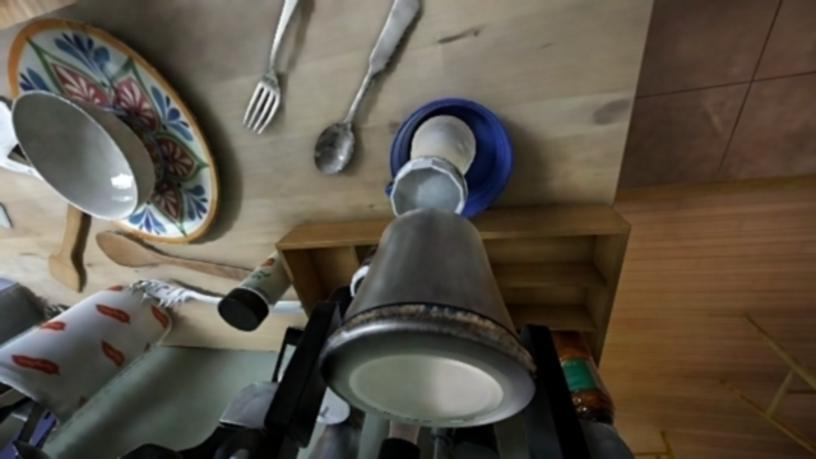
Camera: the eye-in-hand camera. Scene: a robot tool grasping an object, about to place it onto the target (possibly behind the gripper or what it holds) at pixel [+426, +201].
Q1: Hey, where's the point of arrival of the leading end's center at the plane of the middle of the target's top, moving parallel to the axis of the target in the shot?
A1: [438, 214]
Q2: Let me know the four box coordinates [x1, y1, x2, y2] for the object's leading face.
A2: [381, 207, 482, 283]
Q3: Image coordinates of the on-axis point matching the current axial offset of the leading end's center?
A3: [416, 234]
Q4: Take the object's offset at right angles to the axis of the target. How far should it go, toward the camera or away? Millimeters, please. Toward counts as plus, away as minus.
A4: +6 mm
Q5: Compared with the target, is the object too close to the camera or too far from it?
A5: Too far
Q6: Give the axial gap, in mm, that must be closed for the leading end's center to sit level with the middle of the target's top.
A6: 40 mm
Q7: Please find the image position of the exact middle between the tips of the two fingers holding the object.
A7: [428, 312]
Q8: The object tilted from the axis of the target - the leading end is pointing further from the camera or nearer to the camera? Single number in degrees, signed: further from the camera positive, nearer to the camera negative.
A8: -8
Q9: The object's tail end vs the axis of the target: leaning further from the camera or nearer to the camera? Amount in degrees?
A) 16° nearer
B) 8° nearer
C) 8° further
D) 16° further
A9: C
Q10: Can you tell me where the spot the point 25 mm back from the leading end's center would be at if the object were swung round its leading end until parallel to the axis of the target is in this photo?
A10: [424, 283]
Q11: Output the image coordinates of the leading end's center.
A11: [430, 249]
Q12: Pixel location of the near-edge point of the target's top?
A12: [435, 165]
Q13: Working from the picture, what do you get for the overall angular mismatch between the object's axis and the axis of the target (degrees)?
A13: 10
